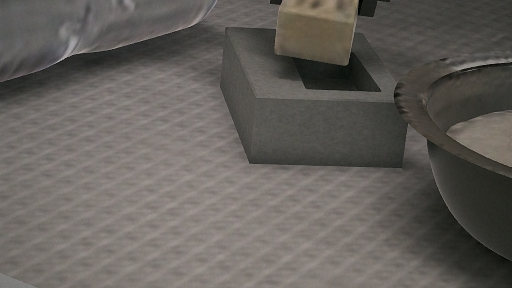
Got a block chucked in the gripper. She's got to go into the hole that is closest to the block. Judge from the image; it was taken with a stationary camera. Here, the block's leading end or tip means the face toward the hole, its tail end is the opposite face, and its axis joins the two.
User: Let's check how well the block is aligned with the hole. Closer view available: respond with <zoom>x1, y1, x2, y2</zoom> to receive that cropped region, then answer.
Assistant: <zoom>200, 0, 450, 250</zoom>
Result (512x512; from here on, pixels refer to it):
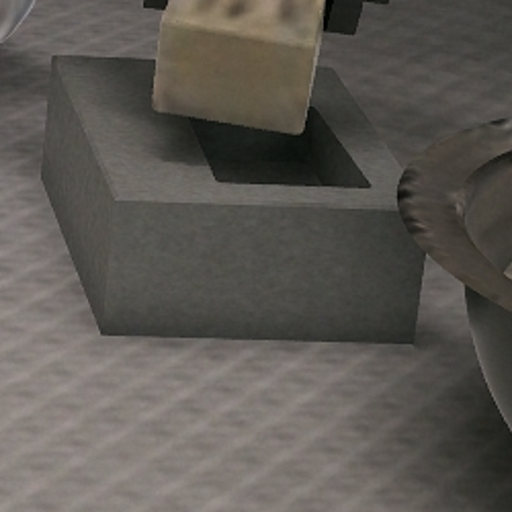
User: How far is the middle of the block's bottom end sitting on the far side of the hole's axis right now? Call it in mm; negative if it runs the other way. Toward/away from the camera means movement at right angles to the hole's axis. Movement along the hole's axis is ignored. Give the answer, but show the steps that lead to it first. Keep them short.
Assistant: Leading end at (243, 62), hole at (270, 142)
Gap along the axis ≈ 12.5 mm
Pushed straight in, it lands at (235, 131)
Its miss has a component of 7.5 px further from the camera
Scale that way ≈ 1.81 px/mm
Offset = 7.5 / 1.81 = 4.1 mm
So: 4.1
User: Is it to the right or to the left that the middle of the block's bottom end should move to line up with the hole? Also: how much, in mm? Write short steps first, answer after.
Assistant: Leading end at (243, 62), hole at (270, 142)
Gap along the axis ≈ 12.5 mm
Pushed straight in, it lands at (235, 131)
Its miss has a component of 35.5 px to the left
Scale that way ≈ 5.81 px/mm
Offset = 35.5 / 5.81 = 6.1 mm
So: 6.1 mm right
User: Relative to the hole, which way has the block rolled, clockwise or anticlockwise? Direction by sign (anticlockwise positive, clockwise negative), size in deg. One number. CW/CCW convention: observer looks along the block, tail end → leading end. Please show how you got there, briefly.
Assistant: Across its leading end, its midline runs from (170, 50) to (317, 74)
Matched to the hole, that would run from (169, 61) to (316, 63)
So it's rolled about 17° clockwise
So: -17
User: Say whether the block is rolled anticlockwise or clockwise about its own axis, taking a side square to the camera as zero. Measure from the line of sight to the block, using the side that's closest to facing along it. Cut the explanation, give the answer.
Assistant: Clockwise
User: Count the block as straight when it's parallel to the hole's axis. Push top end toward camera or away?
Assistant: away
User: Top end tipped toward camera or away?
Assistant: toward
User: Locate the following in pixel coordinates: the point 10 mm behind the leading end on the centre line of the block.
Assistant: (250, 11)
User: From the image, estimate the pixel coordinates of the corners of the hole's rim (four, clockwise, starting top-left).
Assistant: (173, 100), (318, 106), (373, 188), (217, 182)
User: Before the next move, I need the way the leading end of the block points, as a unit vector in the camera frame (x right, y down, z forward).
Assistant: [-0.09, 0.82, 0.57]
